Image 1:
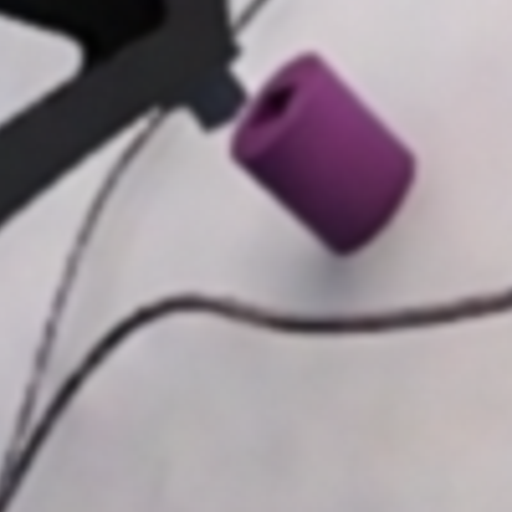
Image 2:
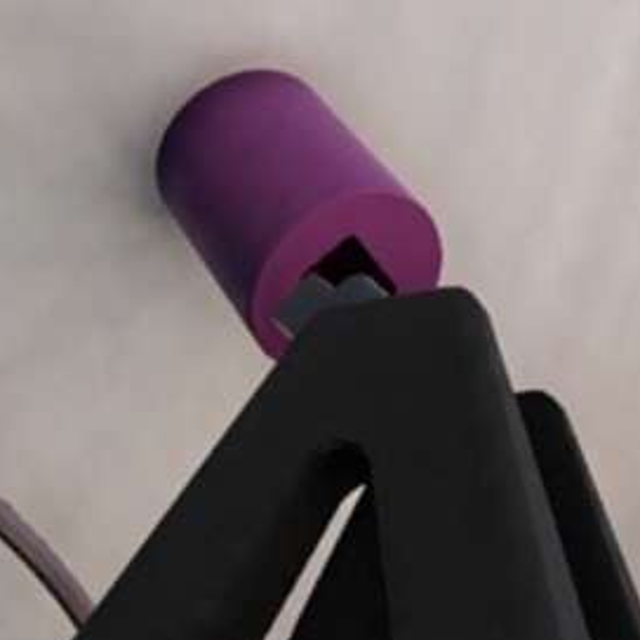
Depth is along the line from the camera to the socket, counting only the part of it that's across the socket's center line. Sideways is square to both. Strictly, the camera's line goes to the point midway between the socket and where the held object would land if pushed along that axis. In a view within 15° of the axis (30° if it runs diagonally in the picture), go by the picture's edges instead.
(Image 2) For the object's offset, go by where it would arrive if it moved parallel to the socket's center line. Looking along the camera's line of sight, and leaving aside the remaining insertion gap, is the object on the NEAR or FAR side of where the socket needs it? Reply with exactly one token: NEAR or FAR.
NEAR
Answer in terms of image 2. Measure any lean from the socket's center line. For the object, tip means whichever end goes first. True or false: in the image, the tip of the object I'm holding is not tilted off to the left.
False
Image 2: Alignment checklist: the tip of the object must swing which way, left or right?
right
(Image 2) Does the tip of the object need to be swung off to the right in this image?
Yes.
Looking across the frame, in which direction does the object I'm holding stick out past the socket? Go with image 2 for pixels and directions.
To the left.
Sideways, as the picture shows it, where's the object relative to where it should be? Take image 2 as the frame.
Too far left
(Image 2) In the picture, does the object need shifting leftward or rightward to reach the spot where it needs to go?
It needs shifting rightward.
